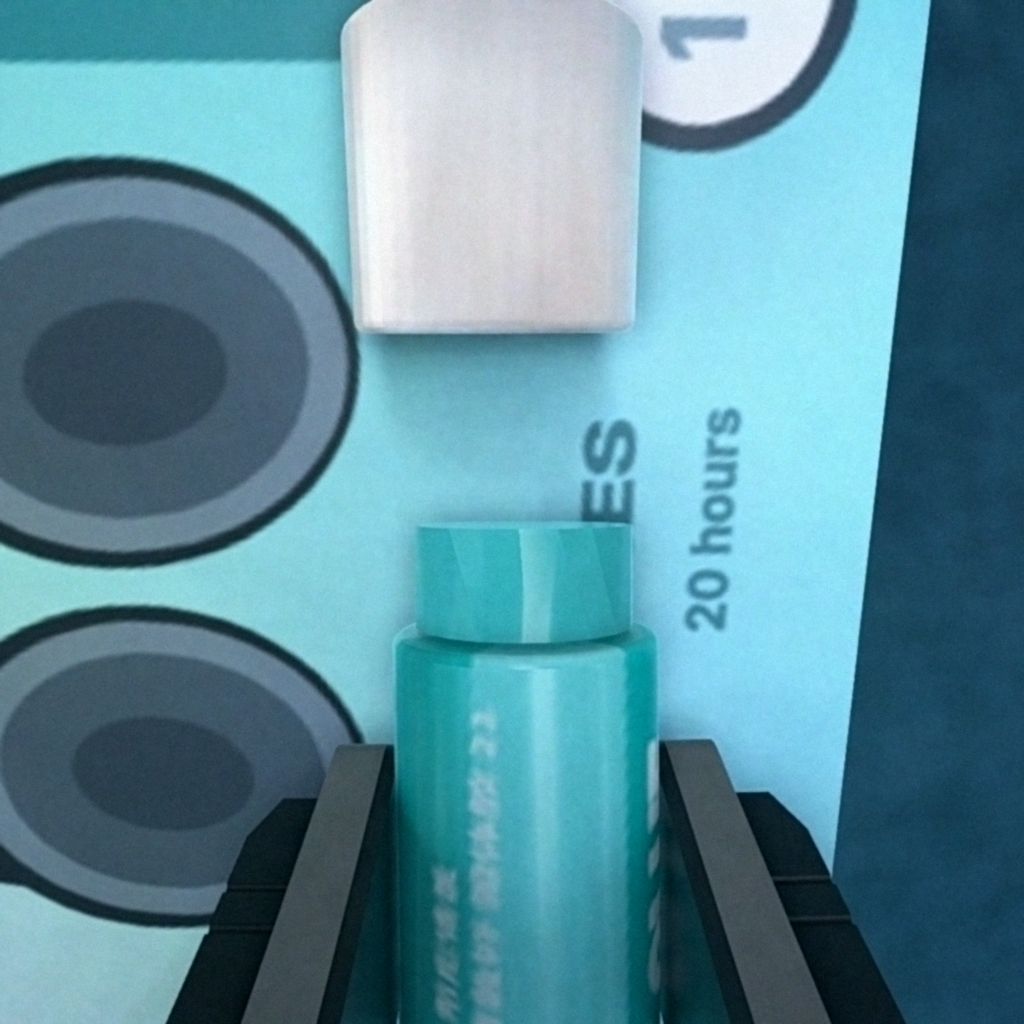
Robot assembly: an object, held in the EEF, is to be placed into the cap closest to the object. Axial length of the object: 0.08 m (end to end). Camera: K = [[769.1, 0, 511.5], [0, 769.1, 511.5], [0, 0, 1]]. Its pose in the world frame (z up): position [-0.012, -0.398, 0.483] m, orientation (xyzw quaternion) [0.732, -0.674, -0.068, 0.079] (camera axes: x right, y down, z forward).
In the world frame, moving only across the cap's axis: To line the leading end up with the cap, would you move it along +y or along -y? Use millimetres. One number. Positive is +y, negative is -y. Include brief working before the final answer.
Move right ≈ -2.7 mm, along [0.09, -1.00, 0.00]
Move farther from the camera ≈ 1.9 mm, along [0.03, 0.00, -1.00]
y: -2.7 × -1.0 + 1.9 × 0.0 = 2.7 mm
So: 2.7
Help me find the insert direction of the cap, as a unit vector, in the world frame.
[1.00, 0.09, 0.02]
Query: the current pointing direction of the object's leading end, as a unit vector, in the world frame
[0.98, 0.09, -0.18]
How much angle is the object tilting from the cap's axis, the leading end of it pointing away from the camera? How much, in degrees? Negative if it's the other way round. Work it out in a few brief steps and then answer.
Leading end at (523, 523)
30 mm back along its center line: (526, 829)
If it were straight, that would be at (523, 797)
The difference has a component of 37.1 px closer to the camera
At about 6.02 px/mm, that's 37.1 / 6.02 = 6.2 mm
Its tail end leans asin(6.2 / 30) = 12° that way, so its leading end points farther from the camera
So: 12
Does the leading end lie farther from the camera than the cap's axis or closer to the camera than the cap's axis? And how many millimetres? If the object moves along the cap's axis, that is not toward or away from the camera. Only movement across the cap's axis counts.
Hard to tell from this view: somewhere between 12.0 mm closer and 9.0 mm farther. I'd look again from closer, or from another side.
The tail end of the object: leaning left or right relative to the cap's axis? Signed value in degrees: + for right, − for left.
1
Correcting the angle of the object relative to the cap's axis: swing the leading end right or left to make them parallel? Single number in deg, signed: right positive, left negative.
1
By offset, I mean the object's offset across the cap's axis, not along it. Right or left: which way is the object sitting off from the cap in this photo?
right
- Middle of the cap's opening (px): (494, 332)
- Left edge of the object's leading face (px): (414, 524)
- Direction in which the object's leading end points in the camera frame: [-0.01, -1.00, -0.03]
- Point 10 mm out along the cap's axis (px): (495, 438)
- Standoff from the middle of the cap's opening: 18.0 mm
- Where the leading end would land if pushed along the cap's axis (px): (523, 332)
